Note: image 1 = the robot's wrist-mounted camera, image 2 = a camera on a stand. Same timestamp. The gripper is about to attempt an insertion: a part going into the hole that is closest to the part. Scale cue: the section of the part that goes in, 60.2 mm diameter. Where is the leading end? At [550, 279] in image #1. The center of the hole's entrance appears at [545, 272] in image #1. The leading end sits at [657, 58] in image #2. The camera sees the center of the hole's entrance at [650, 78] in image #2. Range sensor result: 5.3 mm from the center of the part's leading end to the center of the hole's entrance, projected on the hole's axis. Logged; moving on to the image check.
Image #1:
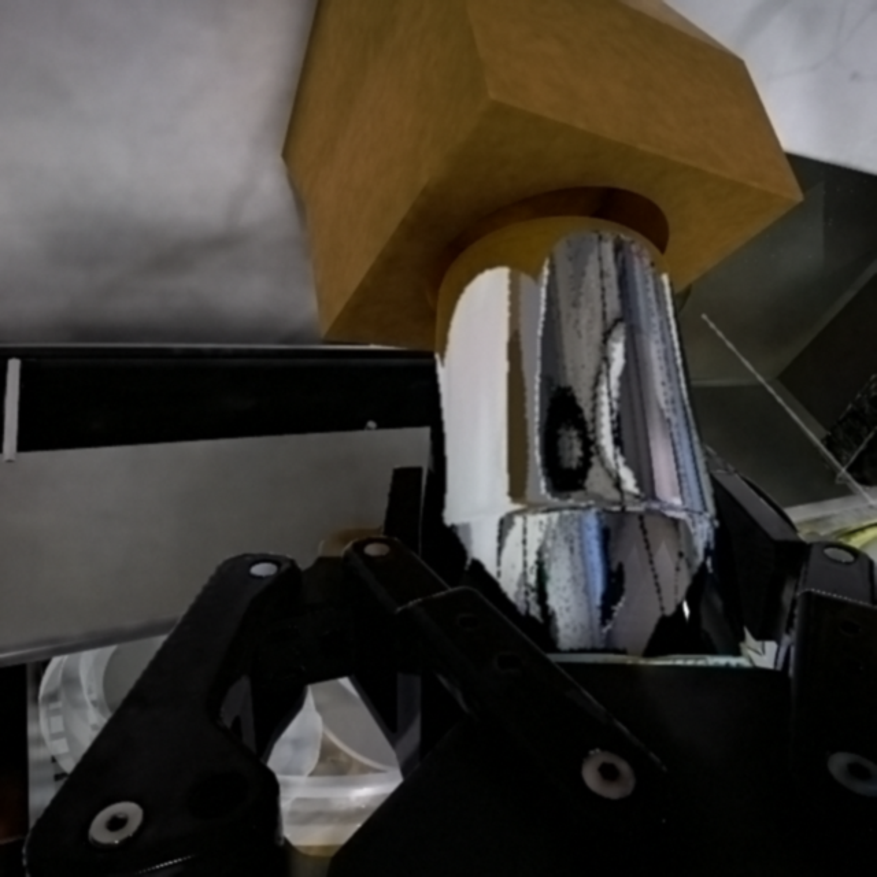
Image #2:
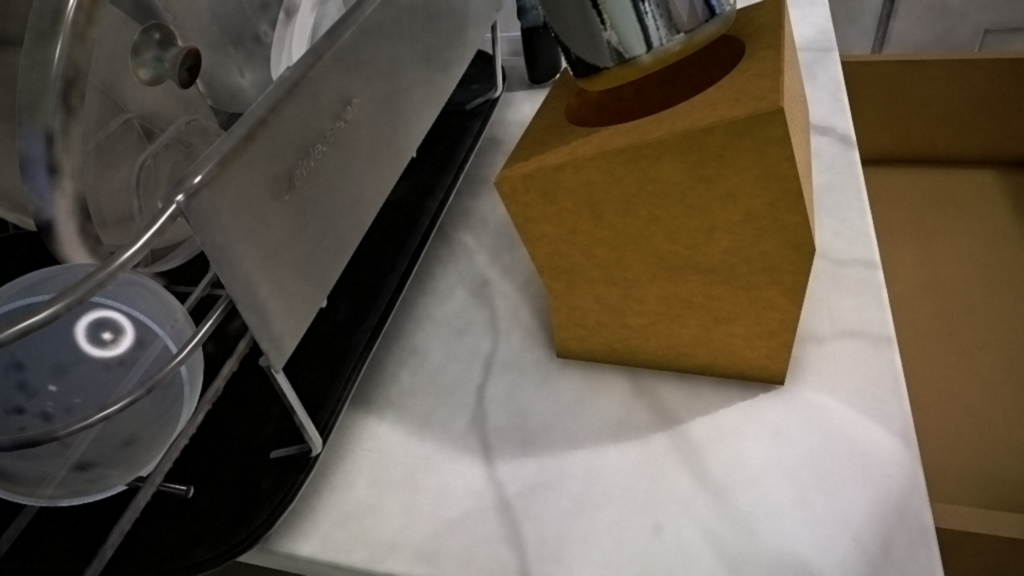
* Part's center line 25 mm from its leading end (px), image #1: [556, 366]
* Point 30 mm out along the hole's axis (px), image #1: [572, 372]
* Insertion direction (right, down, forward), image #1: [-0.17, -0.92, 0.35]
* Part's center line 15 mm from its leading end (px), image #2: [641, 15]
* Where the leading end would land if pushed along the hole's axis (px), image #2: [662, 72]
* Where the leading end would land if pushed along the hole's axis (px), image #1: [546, 262]

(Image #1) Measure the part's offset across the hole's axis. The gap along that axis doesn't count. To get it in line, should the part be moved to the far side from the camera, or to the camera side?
To the far side from the camera, 4.7 mm.

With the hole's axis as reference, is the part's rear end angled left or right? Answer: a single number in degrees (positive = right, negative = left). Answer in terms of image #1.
-10

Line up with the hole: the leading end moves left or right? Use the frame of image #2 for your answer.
Left

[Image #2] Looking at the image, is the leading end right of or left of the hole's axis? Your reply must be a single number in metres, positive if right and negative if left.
0.0045
